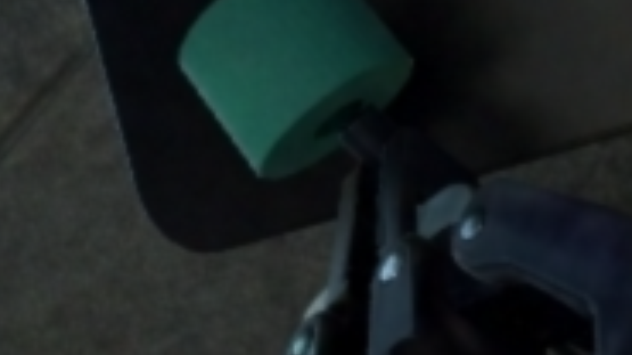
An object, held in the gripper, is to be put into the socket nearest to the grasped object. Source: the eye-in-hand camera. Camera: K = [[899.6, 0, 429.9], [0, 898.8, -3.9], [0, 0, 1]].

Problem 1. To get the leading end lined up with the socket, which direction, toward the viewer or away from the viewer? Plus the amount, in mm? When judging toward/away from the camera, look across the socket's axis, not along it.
Can't tell exactly from this view: somewhere between 5.0 mm toward and 6.0 mm away. I'd look again from closer, or from another side.
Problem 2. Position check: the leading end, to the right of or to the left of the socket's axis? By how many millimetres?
right, 2.3 mm
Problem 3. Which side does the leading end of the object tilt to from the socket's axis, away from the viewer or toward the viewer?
toward
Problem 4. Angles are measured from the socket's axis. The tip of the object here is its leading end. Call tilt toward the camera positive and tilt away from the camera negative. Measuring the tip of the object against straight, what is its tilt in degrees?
+16°
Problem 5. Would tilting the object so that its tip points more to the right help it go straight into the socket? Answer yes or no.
yes
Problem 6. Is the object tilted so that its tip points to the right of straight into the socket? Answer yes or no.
no
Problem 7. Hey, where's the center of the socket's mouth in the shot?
[339, 119]
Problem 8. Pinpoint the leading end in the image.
[354, 119]
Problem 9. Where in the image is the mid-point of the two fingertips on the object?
[412, 177]
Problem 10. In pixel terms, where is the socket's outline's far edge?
[343, 124]
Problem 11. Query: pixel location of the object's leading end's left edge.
[336, 137]
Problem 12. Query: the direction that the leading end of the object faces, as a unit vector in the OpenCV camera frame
[-0.71, -0.70, 0.00]
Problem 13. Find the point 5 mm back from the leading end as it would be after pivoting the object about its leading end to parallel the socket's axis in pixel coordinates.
[368, 138]
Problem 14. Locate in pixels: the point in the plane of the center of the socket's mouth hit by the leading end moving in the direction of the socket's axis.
[348, 112]
